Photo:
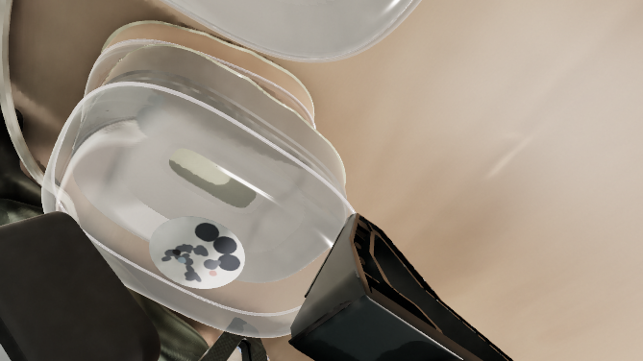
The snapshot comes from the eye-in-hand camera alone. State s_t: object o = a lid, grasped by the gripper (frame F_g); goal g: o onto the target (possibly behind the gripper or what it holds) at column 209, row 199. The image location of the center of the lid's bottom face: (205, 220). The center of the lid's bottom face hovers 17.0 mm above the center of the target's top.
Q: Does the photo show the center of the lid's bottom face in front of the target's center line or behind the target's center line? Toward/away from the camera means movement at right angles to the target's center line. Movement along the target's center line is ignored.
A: in front

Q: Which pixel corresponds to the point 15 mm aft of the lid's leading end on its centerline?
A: (199, 242)

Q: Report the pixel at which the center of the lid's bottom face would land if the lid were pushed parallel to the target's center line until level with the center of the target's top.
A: (209, 197)

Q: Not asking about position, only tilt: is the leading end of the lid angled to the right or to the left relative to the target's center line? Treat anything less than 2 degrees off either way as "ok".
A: right

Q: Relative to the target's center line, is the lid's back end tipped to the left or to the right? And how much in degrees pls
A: 2.6 degrees left

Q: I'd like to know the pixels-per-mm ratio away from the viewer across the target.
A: 1.6

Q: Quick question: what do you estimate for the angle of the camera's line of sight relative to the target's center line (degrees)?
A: 38.1

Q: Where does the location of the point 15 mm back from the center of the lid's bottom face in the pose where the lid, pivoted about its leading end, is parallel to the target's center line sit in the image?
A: (201, 244)

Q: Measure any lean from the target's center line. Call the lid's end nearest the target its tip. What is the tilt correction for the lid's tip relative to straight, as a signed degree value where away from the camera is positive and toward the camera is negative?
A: -2.1°

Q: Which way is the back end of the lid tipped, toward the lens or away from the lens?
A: Toward the lens

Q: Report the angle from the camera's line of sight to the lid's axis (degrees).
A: 39.4

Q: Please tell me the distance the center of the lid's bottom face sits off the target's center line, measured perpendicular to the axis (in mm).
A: 1.8
